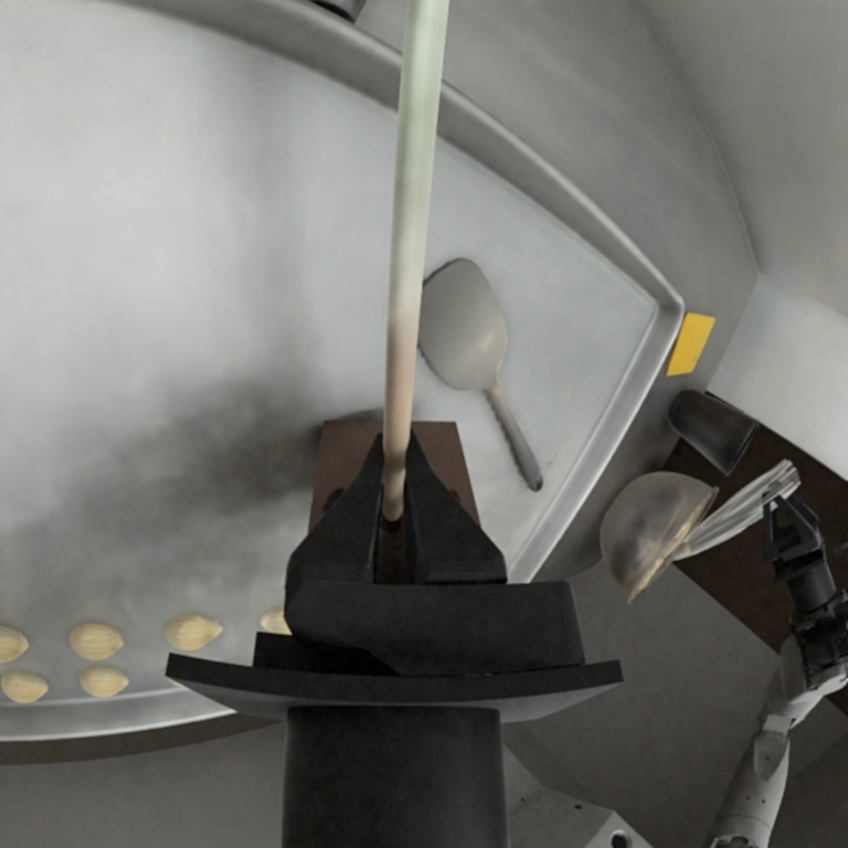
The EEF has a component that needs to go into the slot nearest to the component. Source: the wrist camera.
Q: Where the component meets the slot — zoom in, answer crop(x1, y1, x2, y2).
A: crop(290, 340, 550, 600)
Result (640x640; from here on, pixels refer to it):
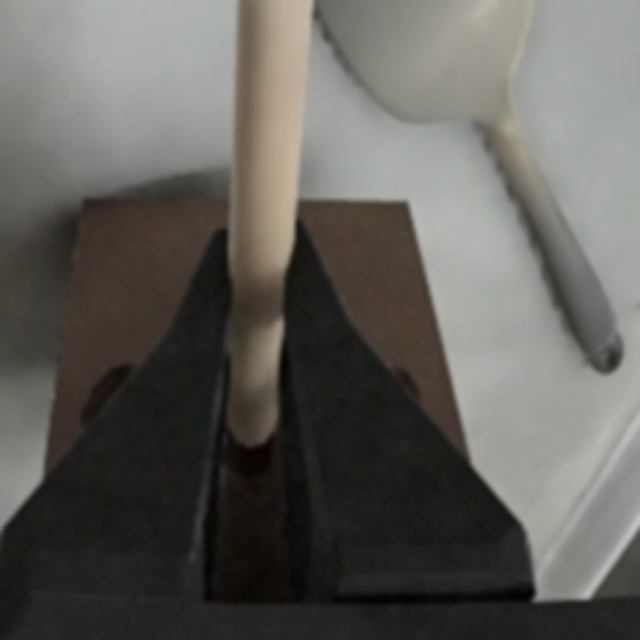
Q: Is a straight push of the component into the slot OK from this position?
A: Not yet. Swing the component's tail end 7 degrees farther from the camera, pivoting on its leading end. Then push it straight in.
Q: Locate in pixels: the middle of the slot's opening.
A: [253, 418]
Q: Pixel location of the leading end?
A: [253, 412]
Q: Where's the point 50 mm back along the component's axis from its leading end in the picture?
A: [263, 198]
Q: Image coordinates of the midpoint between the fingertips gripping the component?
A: [257, 249]
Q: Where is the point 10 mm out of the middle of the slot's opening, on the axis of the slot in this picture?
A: [255, 377]
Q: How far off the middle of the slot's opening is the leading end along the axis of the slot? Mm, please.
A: 1 mm
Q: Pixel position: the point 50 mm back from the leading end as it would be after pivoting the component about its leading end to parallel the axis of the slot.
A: [263, 169]
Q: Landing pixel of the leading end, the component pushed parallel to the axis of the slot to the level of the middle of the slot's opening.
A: [252, 417]
